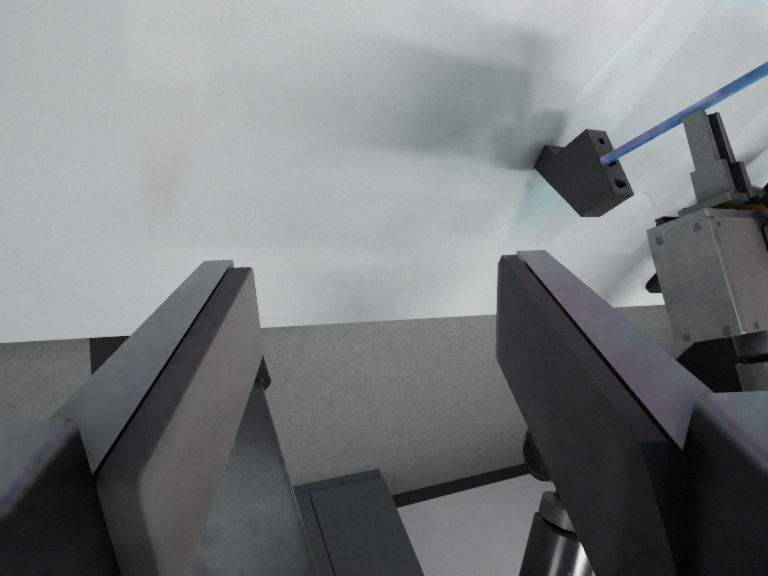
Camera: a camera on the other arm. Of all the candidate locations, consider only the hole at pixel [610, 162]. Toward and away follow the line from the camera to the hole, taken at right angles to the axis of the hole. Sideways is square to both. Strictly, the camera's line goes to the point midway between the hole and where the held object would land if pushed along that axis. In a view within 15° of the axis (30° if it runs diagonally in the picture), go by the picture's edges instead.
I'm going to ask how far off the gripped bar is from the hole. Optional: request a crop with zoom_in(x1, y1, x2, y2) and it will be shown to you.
zoom_in(550, 100, 650, 200)
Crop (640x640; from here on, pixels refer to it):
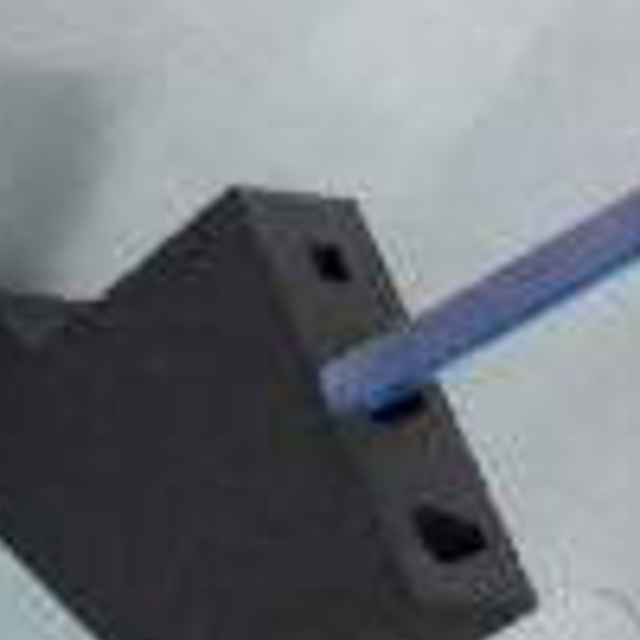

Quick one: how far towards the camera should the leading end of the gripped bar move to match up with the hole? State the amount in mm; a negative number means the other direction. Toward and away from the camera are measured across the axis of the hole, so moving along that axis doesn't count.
-11

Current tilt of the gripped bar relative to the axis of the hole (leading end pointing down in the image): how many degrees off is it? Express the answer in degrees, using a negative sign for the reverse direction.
-7

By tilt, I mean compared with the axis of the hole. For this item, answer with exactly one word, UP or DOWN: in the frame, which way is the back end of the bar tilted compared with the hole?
DOWN

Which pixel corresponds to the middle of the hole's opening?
[389, 397]

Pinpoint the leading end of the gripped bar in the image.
[352, 393]

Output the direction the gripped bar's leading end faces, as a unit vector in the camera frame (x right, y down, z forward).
[-0.48, 0.27, 0.83]

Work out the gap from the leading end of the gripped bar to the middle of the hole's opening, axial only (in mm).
2 mm

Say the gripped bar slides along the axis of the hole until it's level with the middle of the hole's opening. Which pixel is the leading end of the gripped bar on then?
[340, 402]

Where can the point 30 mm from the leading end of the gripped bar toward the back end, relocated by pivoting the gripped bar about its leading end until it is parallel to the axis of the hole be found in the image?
[523, 265]
